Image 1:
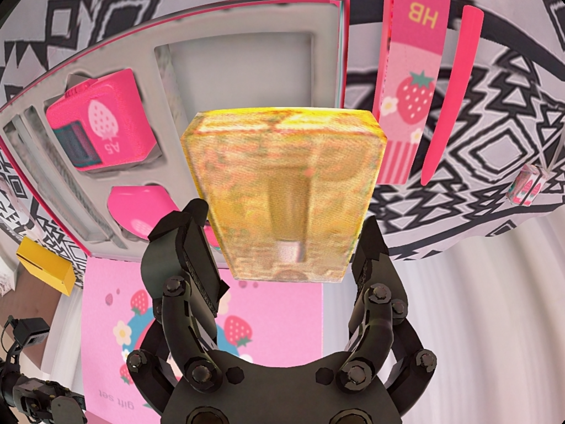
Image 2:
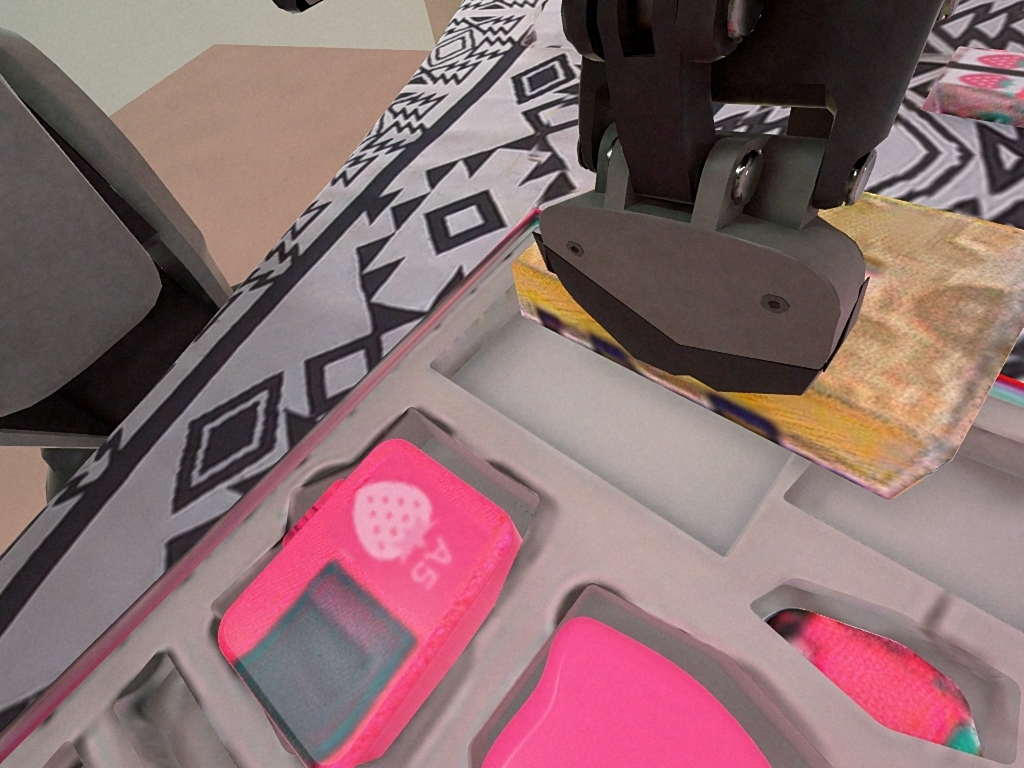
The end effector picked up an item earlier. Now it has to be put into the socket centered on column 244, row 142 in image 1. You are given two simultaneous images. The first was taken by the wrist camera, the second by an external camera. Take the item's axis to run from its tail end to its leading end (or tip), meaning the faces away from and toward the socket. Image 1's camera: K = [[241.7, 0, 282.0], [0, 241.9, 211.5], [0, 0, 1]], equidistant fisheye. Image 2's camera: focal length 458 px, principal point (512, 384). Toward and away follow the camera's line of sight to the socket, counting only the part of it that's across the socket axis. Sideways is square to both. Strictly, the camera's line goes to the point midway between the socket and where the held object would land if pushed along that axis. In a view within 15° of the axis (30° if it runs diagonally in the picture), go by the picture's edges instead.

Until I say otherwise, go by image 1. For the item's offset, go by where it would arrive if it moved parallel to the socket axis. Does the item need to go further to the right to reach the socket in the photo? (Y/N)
N
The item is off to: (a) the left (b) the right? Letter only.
b
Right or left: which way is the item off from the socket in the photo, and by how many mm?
Right, 29.5 mm
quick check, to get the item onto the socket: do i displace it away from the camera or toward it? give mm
toward the camera, 22.7 mm
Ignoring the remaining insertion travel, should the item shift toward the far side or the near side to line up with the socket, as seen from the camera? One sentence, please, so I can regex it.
It should shift toward the near side.
